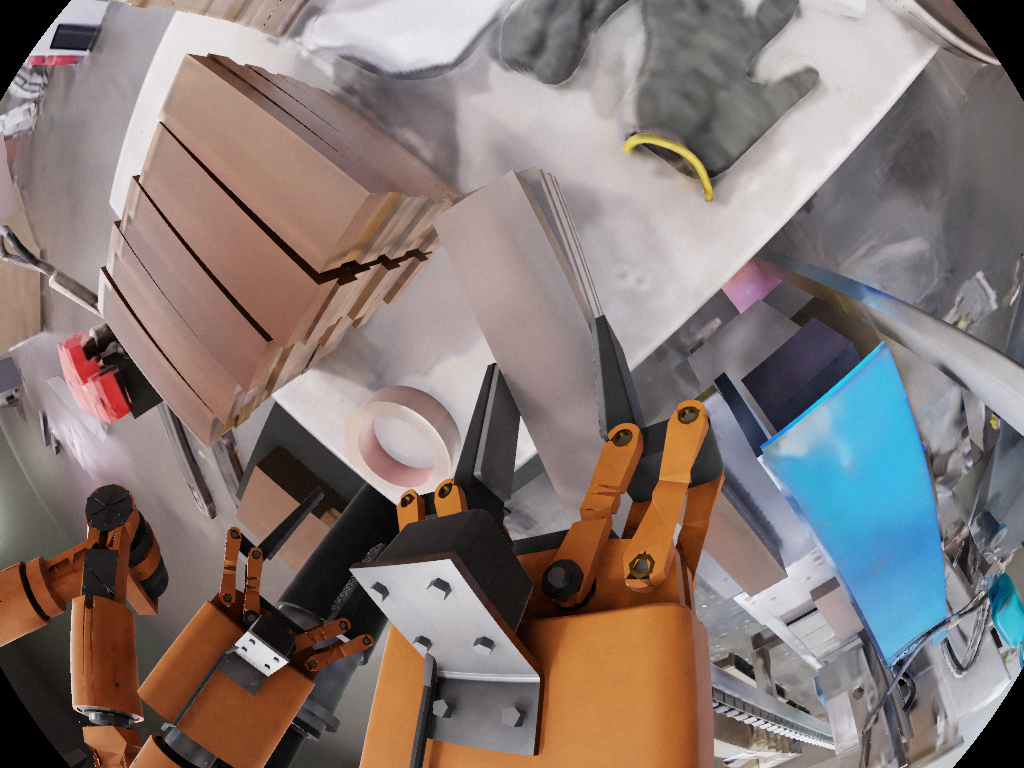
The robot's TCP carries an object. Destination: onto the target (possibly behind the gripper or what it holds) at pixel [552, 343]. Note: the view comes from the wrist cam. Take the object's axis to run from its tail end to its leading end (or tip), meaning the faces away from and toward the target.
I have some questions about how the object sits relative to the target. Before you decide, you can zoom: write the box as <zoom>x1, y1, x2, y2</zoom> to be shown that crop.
<zoom>320, 0, 940, 620</zoom>
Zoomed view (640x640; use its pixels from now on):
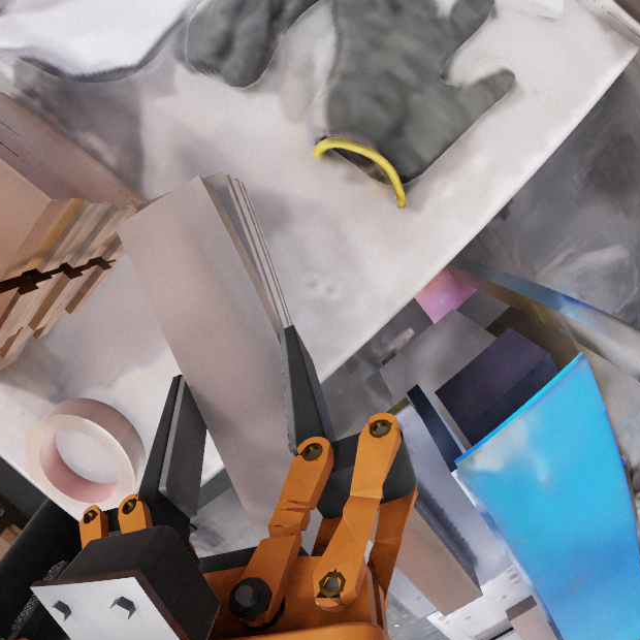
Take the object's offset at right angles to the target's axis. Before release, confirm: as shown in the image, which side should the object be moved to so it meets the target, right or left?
Left
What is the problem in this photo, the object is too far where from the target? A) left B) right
B
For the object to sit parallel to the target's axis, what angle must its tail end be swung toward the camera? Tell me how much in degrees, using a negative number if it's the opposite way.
-7
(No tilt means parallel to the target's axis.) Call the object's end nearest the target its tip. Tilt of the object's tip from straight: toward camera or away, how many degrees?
Away, 7°
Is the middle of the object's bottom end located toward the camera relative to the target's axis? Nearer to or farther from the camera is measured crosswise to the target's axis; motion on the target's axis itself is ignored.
no
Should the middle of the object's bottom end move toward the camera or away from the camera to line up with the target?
toward
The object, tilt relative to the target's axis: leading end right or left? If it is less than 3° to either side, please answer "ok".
right
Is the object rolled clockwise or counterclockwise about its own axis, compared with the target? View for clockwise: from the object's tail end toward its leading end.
counterclockwise
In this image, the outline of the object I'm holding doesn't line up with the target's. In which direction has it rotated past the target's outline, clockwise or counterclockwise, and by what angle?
Counterclockwise, 8°.
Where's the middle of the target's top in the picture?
(240, 354)
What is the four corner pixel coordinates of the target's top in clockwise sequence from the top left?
(134, 206), (222, 170), (324, 482), (249, 497)
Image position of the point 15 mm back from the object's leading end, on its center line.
(241, 383)
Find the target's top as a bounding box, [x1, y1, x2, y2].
[134, 170, 324, 497]
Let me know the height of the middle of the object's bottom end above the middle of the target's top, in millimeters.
22 mm
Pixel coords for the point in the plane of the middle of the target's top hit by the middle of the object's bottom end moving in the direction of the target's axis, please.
(253, 360)
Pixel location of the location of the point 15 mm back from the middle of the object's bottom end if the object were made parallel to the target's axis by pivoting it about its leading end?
(247, 389)
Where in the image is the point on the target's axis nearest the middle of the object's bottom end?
(235, 369)
